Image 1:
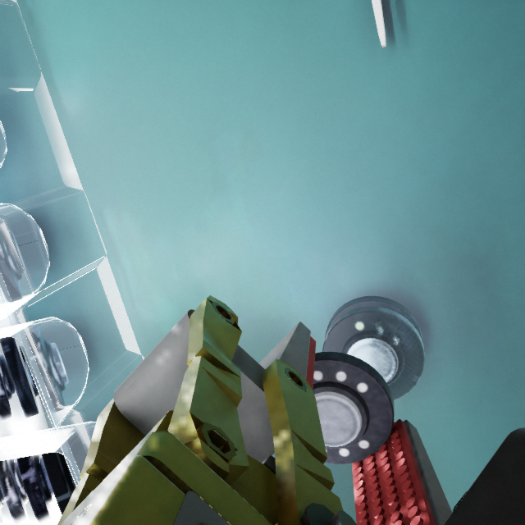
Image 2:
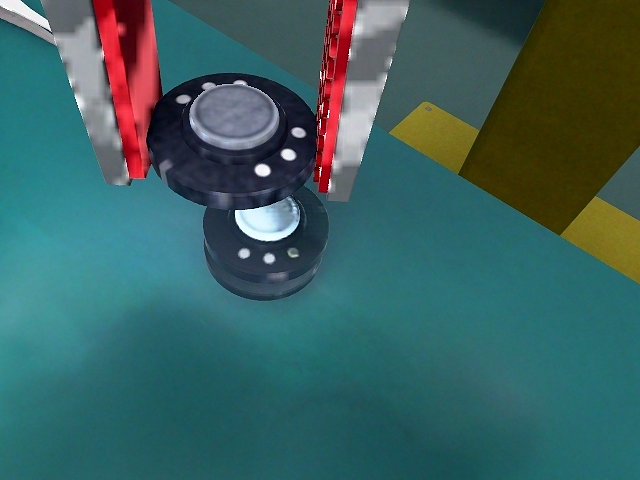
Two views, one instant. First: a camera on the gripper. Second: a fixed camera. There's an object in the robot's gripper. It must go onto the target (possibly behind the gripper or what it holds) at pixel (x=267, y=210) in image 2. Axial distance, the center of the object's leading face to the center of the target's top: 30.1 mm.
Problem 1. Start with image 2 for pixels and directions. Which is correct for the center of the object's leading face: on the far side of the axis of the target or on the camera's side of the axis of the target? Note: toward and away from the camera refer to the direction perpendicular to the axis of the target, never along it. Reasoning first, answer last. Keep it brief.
Image 2: leading end at (235, 145), target at (267, 210)
Image 1: leading end at (334, 404), target at (371, 364)
Let g be the gap along the axis, d the offset away from image 2's camera, and s the offset to the right in image 2
s ≈ -7.9 mm
In image 2 it looks 13.8 mm out along the axis: 0.62 g + 0.78 d + 0.04 s = 13.8
In image 1 it looks 13.7 mm out along the axis: 0.44 g - 0.74 d + 0.5 s = 13.7
Solving: g = 30.2 mm, d = -5.9 mm
Answer: Camera's side

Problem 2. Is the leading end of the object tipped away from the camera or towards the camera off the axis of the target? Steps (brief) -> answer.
If it were straight, the object would be seen about 46° from end-on
It's seen about 44° from end-on
Its rear end leans 46 - 44 = 2° towards the camera, so its leading end points away from the camera
Answer: Away
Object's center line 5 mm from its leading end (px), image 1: (332, 413)
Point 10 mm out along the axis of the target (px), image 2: (269, 186)
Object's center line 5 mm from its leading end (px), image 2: (235, 128)
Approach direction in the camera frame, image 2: [-0.12, 0.57, 0.81]
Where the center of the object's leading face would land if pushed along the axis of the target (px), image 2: (238, 227)
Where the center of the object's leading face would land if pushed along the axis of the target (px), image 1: (343, 361)
